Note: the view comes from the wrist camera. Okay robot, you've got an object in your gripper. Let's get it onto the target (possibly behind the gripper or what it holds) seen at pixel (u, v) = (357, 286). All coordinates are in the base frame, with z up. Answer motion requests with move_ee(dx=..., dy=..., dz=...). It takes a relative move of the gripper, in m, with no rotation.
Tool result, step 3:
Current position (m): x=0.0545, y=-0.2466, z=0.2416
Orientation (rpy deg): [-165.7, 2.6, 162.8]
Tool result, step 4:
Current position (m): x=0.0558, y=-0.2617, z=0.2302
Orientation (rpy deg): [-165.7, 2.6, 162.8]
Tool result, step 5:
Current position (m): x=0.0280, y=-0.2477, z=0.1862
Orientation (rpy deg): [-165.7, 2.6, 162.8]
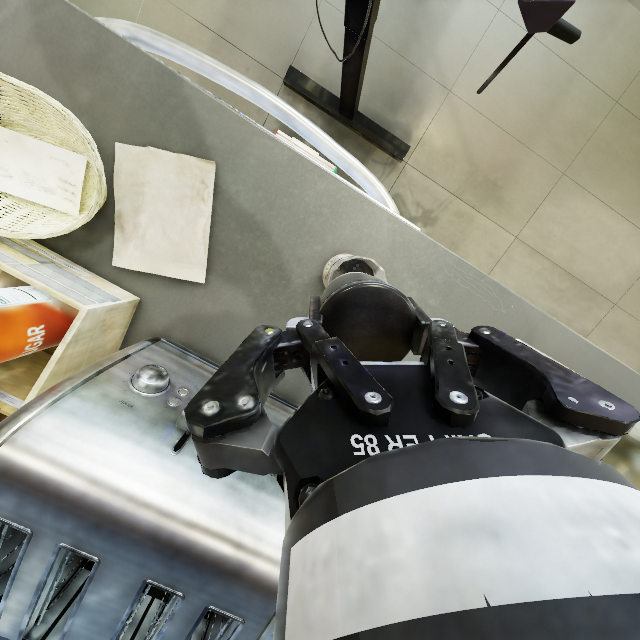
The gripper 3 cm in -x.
move_ee(dx=-0.0300, dy=0.0000, dz=0.0000)
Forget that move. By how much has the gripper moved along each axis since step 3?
x=-0.0265, y=-0.0011, z=-0.0554
